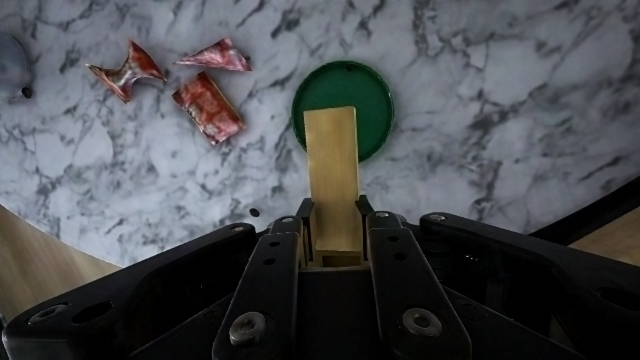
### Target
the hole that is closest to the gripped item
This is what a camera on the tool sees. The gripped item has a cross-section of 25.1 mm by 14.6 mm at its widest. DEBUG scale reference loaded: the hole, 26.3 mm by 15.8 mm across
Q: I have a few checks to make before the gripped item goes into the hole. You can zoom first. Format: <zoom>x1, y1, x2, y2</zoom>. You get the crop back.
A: <zoom>220, 80, 480, 340</zoom>
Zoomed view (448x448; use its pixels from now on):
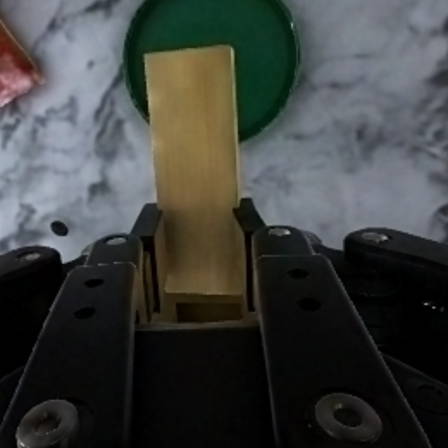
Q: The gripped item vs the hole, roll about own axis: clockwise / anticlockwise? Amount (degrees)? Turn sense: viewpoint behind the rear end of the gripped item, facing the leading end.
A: Clockwise, 5 deg
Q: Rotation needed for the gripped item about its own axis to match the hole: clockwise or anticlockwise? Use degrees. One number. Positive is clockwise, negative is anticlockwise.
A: -5
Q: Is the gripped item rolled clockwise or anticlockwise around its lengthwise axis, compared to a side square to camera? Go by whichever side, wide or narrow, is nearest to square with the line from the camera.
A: Clockwise
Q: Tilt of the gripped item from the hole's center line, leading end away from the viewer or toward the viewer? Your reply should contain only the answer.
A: Toward
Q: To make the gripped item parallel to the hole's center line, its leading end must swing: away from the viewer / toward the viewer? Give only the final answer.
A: Away
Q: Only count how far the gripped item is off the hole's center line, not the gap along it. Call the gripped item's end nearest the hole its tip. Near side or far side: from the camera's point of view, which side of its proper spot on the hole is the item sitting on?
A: Near side
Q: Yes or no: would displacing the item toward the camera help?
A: No
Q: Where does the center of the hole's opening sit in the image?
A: (207, 318)
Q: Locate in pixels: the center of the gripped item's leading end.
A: (206, 283)
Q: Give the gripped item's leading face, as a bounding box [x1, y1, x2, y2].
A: [165, 273, 245, 296]
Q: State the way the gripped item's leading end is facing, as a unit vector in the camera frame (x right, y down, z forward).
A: [0.08, 0.98, 0.19]
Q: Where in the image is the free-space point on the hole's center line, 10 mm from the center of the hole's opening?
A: (205, 297)
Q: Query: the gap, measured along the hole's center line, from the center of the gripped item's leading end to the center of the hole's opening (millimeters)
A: 23 mm
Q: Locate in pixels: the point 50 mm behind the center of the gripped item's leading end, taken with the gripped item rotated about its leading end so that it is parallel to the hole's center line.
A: (195, 146)
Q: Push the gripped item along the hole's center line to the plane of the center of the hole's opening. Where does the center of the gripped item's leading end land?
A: (210, 334)
